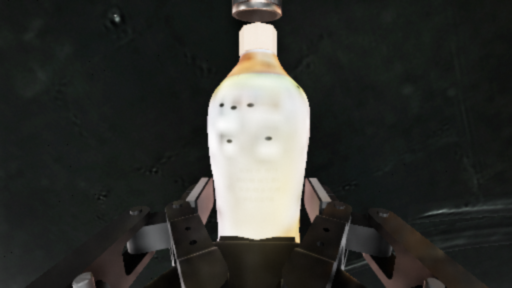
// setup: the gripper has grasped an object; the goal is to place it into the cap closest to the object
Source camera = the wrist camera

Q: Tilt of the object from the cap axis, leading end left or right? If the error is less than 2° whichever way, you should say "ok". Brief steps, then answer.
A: Leading end at (258, 31)
50 mm back along its center line: (258, 107)
If it were straight, that would be at (256, 107)
The difference has a component of 1.4 px right
At about 1.4 px/mm, that's 1.4 / 1.4 = 1.0 mm
Its rear end leans asin(1.0 / 50) = 1° that way, so its leading end points left
So: ok

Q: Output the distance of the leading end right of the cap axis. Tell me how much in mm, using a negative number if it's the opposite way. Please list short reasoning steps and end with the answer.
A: Leading end at (258, 31), cap at (256, 15)
Gap along the axis ≈ 8.4 mm
Pushed straight in, it lands at (258, 17)
Its miss has a component of 1.6 px right
Scale that way ≈ 1.55 px/mm
Offset = 1.6 / 1.55 = 1.0 mm
So: 1.0

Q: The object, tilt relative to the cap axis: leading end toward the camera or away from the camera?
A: Away

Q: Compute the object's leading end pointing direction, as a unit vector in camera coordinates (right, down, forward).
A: [0.00, -1.00, -0.06]

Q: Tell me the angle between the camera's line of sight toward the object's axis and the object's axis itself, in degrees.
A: 65°

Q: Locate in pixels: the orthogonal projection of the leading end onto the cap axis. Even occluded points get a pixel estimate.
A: (256, 30)
